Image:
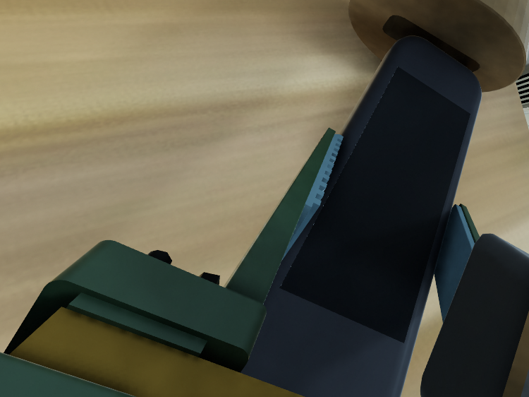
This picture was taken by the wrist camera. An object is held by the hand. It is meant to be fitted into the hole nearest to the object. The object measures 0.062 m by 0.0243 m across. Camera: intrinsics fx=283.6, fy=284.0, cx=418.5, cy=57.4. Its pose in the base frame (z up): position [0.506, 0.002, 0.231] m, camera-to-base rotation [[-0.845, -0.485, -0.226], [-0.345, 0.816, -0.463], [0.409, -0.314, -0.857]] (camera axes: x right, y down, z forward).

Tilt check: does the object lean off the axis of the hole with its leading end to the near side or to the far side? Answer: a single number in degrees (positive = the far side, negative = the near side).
+9

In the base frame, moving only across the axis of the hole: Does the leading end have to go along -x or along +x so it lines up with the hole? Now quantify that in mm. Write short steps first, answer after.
Move right ≈ -8.3 mm, along [-0.95, 0.00, 0.31]
Move to the far side ≈ -1.8 mm, along [-0.31, 0.00, -0.95]
x: -8.3 × -0.95 + -1.8 × -0.31 = 8.4 mm
Answer: +x, 8.4 mm

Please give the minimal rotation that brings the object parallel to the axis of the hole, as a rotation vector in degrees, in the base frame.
[-8, 0, 5]

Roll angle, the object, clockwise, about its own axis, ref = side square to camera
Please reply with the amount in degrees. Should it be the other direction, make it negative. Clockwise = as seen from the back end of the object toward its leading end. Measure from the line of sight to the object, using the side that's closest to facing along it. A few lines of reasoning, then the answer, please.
Across its leading end, its midline runs from (412, 40) to (467, 78)
Square to the camera, that would run from (409, 46) to (472, 73)
So it's rolled about 18° clockwise
Answer: +18

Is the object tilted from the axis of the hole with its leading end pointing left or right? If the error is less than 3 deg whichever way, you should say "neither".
neither

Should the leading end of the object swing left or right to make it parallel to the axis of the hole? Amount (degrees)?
Left, 2 deg

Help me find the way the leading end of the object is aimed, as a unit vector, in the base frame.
[-0.08, -0.99, -0.14]

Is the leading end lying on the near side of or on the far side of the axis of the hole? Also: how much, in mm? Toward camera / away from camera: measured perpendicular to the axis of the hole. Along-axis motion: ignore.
Far side, 1.8 mm

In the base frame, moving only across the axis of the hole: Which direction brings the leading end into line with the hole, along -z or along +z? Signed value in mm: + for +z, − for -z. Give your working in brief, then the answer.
Move right ≈ -8.3 mm, along [-0.95, 0.00, 0.31]
Move to the far side ≈ -1.8 mm, along [-0.31, 0.00, -0.95]
z: -8.3 × 0.31 + -1.8 × -0.95 = -0.9 mm
Answer: -0.9

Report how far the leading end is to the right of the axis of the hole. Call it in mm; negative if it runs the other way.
+8.3

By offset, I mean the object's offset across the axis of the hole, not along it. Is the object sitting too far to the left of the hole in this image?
No

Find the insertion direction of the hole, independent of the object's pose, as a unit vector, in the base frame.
[0.00, -1.00, 0.00]
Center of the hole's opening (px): (431, 48)
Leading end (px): (440, 59)
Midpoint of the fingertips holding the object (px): (386, 191)
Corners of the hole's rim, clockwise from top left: (393, 11), (484, 66), (461, 77), (379, 30)
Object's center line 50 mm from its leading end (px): (411, 128)
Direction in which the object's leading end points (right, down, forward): [0.35, -0.72, 0.60]
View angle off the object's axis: 52 deg
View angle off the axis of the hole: 60 deg
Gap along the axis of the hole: 4.3 mm
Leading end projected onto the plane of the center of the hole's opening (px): (442, 54)
